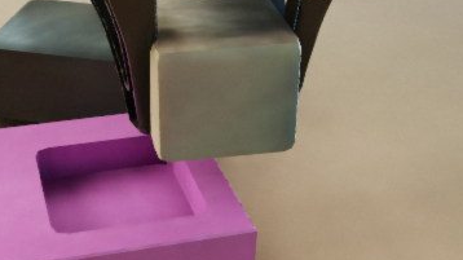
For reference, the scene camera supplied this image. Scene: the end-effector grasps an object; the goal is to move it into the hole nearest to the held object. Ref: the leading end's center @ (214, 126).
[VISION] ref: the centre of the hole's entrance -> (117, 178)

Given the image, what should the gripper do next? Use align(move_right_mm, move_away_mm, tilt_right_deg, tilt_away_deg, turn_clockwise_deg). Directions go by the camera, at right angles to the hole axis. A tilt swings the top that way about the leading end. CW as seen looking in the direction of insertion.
align(-28.9, -8.2, 2, 0, -6)
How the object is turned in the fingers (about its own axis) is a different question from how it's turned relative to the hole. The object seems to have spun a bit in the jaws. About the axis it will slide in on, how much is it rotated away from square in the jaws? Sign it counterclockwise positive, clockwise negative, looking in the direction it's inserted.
-8°
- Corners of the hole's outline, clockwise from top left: (33, 149), (169, 132), (211, 212), (52, 236)
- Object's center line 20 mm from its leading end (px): (214, 66)
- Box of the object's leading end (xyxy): [143, 91, 295, 166]
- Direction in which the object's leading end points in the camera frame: [0.03, 0.90, 0.44]
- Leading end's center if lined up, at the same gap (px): (116, 139)
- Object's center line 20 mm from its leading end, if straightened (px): (216, 66)
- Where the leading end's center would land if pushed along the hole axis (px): (212, 165)
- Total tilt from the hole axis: 2 degrees
